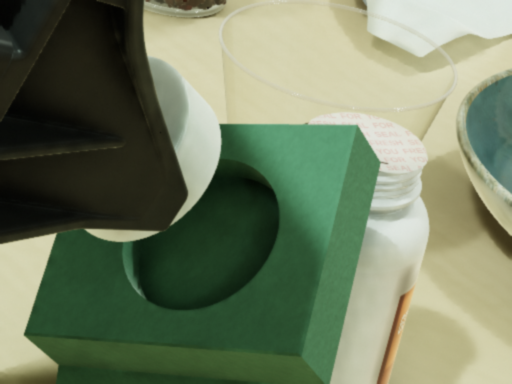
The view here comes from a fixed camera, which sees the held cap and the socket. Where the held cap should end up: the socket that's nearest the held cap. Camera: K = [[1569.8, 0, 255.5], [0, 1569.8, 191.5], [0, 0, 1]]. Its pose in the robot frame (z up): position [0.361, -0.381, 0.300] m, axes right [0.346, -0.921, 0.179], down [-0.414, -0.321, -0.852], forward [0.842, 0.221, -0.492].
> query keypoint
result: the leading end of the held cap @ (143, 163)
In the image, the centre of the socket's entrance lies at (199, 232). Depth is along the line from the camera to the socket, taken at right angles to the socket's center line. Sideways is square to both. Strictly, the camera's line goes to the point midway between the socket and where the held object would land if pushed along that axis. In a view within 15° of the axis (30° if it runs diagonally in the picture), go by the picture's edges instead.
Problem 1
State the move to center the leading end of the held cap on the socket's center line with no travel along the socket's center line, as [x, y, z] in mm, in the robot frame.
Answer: [-0.6, 0.0, -0.5]
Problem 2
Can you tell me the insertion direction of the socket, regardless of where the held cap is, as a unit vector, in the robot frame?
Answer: [0.59, -0.33, -0.74]
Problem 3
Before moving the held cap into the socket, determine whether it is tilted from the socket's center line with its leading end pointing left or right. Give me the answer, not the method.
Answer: right
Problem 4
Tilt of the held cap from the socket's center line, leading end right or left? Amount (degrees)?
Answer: right, 3°
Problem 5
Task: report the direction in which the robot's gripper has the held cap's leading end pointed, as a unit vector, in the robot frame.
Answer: [0.60, -0.39, -0.70]
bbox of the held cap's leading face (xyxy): [68, 88, 221, 241]
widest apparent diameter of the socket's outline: 171 px
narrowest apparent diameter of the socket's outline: 134 px
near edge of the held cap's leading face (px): (186, 214)
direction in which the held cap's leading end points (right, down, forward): [0.44, 0.47, 0.77]
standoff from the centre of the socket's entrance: 35.9 mm
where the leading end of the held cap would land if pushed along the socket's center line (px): (200, 230)
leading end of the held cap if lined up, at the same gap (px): (142, 166)
